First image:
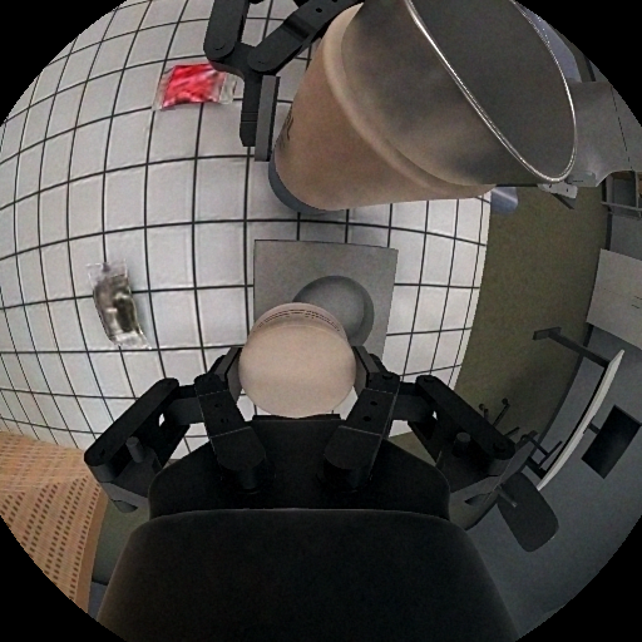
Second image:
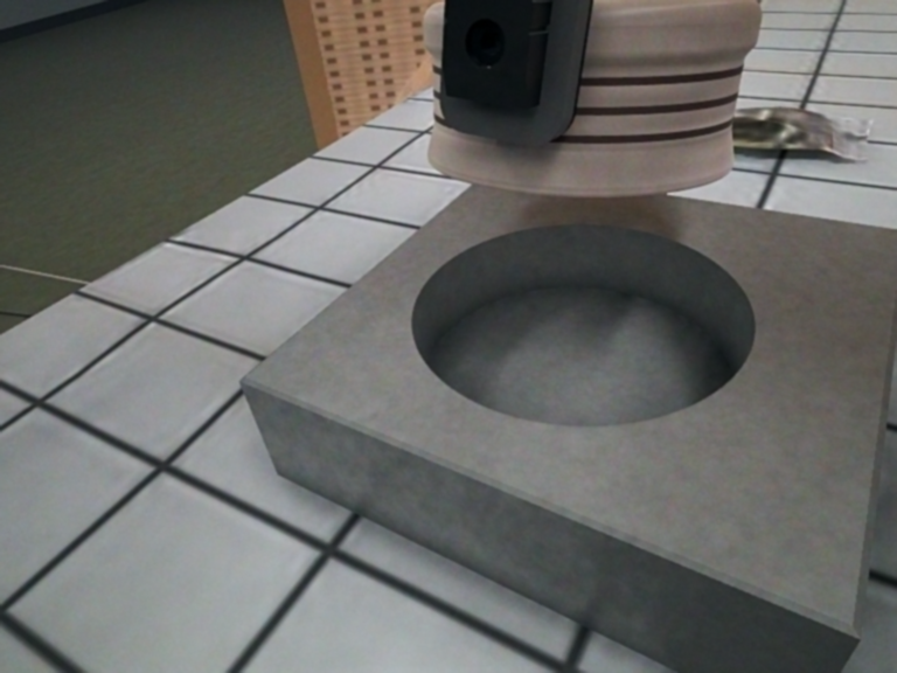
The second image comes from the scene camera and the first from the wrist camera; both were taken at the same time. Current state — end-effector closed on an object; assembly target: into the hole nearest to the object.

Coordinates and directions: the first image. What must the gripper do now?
Tilt the object's rear end 11° right, pivoting on its leading end. Move the object 2.89 cm right and 1.03 cm up in the image. Then slide it straight in.
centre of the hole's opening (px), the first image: (332, 321)
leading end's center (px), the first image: (297, 351)
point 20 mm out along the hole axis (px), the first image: (342, 332)
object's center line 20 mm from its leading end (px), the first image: (297, 367)
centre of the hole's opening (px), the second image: (575, 305)
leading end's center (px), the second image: (574, 157)
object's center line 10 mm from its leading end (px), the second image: (578, 109)
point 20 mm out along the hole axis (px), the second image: (577, 215)
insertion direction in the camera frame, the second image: [0.10, 0.78, 0.62]
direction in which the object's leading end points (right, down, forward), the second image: [0.02, 0.88, 0.47]
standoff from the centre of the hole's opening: 1.80 cm
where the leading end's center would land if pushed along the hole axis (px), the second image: (572, 229)
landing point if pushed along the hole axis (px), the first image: (292, 339)

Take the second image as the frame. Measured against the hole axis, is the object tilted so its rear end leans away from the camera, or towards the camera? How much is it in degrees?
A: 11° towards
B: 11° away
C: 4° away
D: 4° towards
B

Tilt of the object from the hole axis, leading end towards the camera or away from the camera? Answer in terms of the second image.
towards
